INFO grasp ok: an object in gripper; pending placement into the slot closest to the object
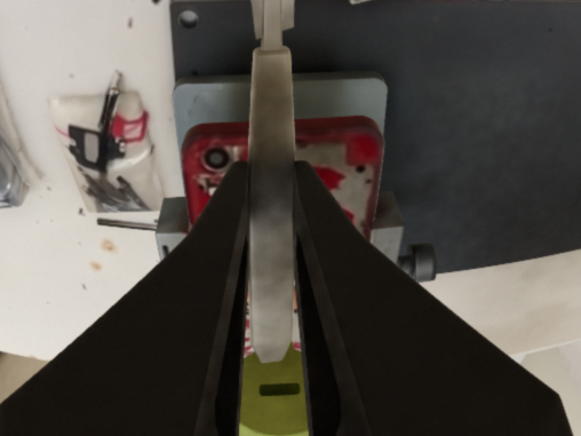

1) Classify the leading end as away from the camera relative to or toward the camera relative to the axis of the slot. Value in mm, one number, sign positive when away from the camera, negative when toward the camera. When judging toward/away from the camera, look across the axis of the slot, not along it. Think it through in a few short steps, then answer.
Leading end at (271, 358), slot at (279, 389)
Gap along the axis ≈ 19.9 mm
Pushed straight in, it lands at (271, 389)
Its miss has a component of 0.2 px away from the camera
Scale that way ≈ 2.48 px/mm
Offset = 0.2 / 2.48 = 0.1 mm
Answer: 0.1
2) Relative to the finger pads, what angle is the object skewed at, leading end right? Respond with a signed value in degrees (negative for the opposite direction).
0
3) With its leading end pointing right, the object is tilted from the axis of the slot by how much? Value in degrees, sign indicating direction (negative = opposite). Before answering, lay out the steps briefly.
Leading end at (271, 358)
50 mm back along its center line: (271, 244)
If it were straight, that would be at (270, 246)
The difference has a component of 1.0 px right
At about 4.25 px/mm, that's 1.0 / 4.25 = 0.2 mm
Its rear end leans asin(0.2 / 50) = 0° that way
Answer: 0
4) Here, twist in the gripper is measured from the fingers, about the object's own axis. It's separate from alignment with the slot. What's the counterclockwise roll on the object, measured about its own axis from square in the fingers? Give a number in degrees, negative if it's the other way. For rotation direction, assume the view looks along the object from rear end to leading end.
8
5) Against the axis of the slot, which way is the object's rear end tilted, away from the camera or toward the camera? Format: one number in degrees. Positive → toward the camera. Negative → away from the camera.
-1
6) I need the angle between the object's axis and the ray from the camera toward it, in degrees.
33
